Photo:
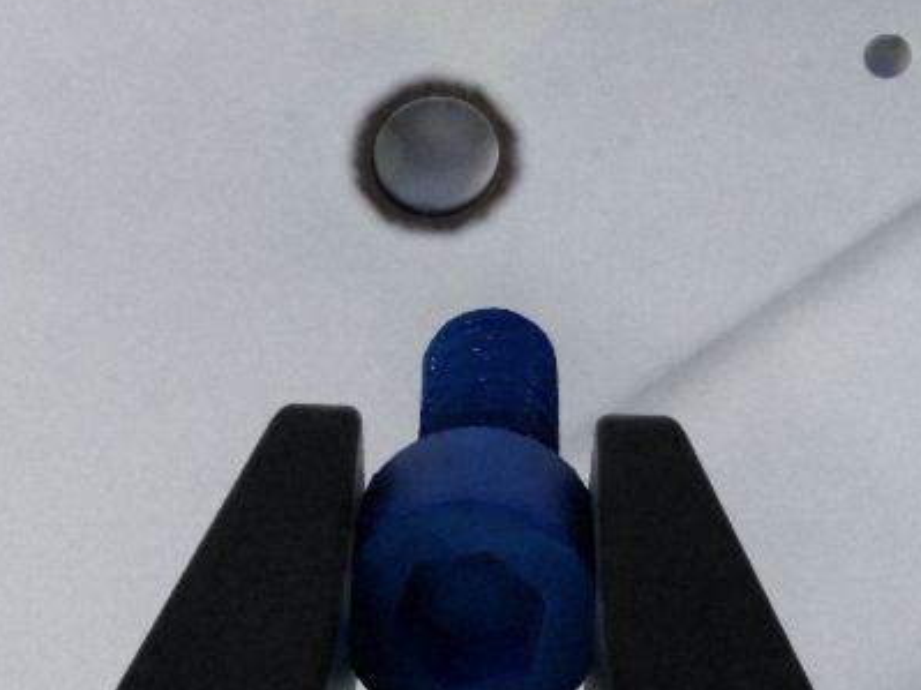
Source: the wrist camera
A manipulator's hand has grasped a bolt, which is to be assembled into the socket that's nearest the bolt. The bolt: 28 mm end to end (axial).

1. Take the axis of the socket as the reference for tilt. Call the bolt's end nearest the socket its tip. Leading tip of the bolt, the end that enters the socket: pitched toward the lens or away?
Away

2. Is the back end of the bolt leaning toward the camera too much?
Yes

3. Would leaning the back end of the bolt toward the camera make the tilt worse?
Yes

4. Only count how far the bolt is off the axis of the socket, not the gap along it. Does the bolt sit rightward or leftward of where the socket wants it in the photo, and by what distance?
Rightward, 4.9 mm

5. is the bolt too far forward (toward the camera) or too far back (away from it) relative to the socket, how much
too far forward, 2.7 mm

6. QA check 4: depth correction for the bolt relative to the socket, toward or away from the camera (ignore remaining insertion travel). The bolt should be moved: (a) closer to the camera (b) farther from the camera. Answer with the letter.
b
